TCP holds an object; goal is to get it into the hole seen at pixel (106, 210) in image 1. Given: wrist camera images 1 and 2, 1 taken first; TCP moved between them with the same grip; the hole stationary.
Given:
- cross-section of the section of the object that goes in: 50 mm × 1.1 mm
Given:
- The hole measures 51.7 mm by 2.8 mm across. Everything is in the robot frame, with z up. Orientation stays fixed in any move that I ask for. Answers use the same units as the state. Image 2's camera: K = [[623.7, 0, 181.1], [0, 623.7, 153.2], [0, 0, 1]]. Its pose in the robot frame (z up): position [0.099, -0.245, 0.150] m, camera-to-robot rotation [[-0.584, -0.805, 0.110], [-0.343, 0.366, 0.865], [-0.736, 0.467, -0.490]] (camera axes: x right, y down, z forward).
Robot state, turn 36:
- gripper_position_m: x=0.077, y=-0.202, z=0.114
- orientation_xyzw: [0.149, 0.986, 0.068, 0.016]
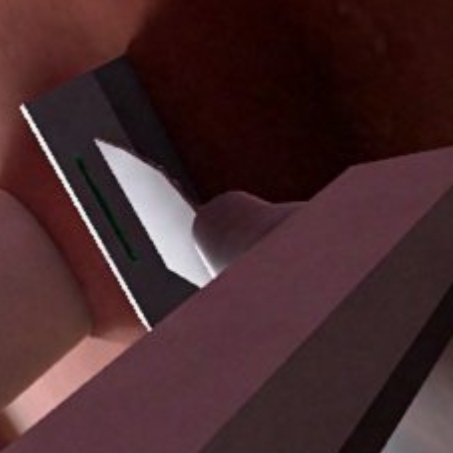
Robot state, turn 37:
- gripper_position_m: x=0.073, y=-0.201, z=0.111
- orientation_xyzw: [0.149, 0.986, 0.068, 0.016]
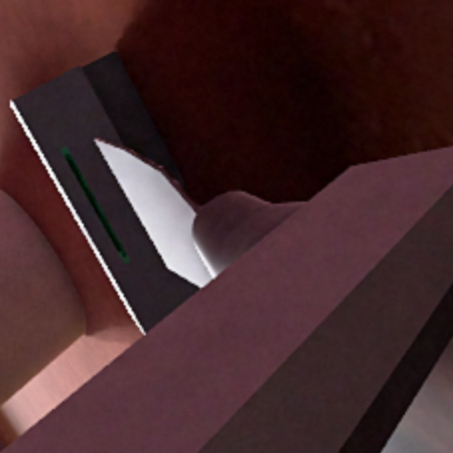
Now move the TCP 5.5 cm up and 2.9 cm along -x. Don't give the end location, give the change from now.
x=-0.029, y=0.000, z=0.055
